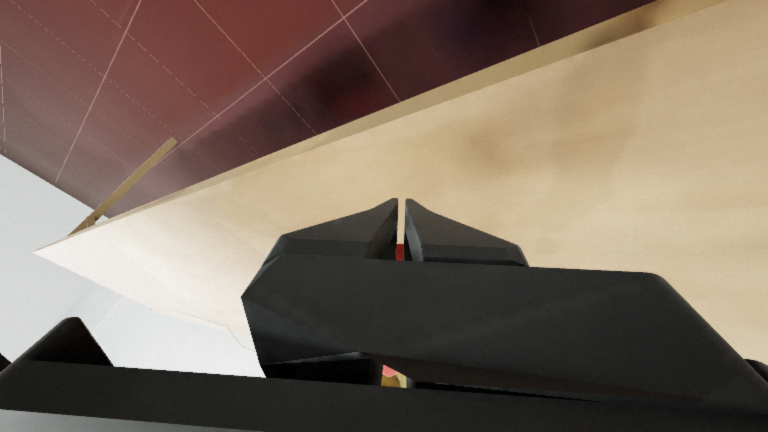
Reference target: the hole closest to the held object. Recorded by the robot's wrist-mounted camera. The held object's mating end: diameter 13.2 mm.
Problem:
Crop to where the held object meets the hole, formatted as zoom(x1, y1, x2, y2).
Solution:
zoom(340, 320, 440, 420)
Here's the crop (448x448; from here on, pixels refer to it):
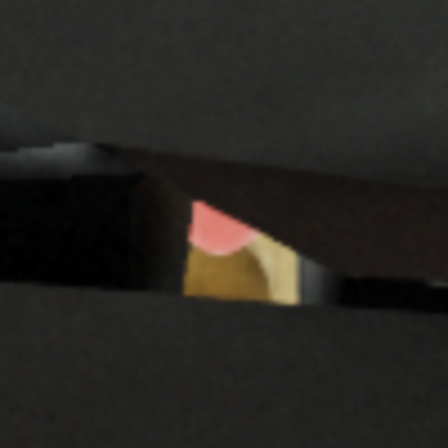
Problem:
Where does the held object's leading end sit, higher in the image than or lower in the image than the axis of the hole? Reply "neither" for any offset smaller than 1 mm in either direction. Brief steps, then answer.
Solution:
Leading end at (220, 213), hole at (224, 283)
Gap along the axis ≈ 30.8 mm
Pushed straight in, it lands at (213, 246)
Its miss has a component of 37.2 px toward the top of the picture
Scale that way ≈ 7.21 px/mm
Offset = 37.2 / 7.21 = 5.2 mm
Answer: higher
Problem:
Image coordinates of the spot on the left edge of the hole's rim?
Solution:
(173, 283)
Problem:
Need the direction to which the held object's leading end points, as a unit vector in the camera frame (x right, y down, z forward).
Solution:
[-0.04, 0.78, 0.62]
